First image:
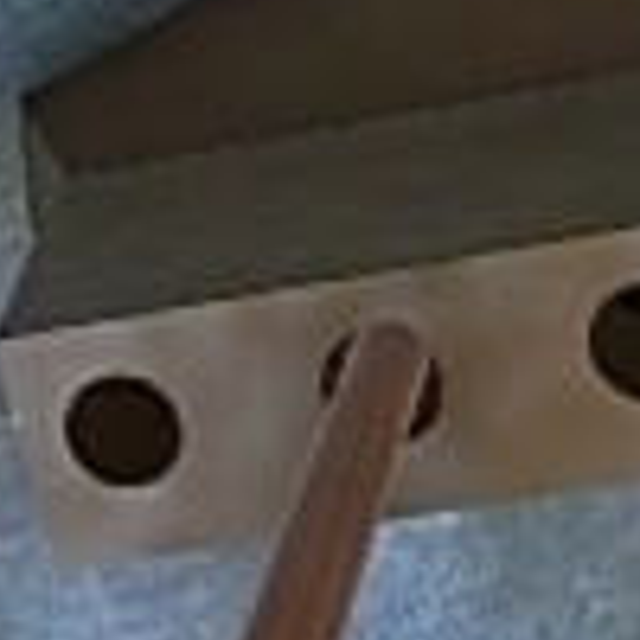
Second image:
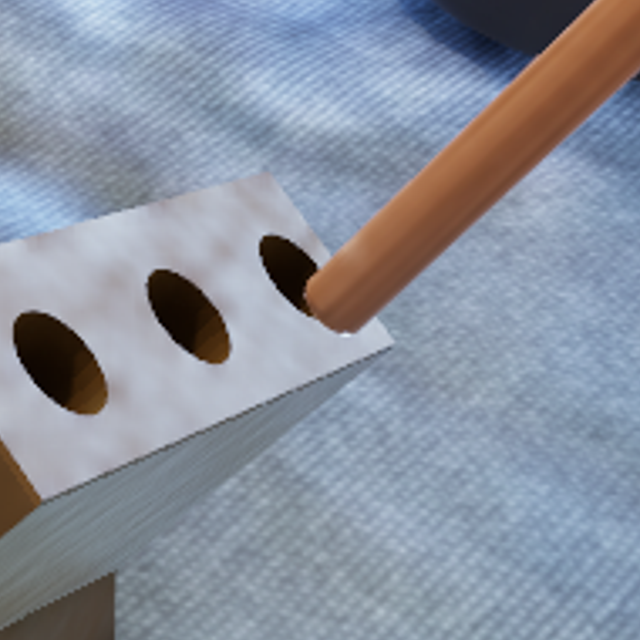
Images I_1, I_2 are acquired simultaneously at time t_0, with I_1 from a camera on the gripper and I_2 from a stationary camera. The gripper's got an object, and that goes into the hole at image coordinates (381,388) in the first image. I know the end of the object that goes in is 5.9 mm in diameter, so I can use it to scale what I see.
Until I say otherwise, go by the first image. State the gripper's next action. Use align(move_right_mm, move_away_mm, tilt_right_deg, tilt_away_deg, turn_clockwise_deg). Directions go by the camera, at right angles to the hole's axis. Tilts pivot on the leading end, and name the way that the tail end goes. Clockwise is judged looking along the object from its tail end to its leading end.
align(-0.3, 8.4, 5, -7, 0)
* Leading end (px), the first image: [393, 346]
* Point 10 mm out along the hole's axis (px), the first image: [373, 439]
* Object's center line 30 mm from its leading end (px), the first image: [320, 559]
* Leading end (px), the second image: [322, 316]
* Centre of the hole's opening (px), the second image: [189, 316]
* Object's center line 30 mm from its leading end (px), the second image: [593, 58]
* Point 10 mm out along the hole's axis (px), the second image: [271, 246]
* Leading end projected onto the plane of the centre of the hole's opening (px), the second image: [222, 399]
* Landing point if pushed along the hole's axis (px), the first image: [402, 289]
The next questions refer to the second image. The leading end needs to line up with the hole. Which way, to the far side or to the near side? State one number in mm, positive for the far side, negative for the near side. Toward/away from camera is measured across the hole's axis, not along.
5
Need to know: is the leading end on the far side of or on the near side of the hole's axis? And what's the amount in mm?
Near side, 5 mm
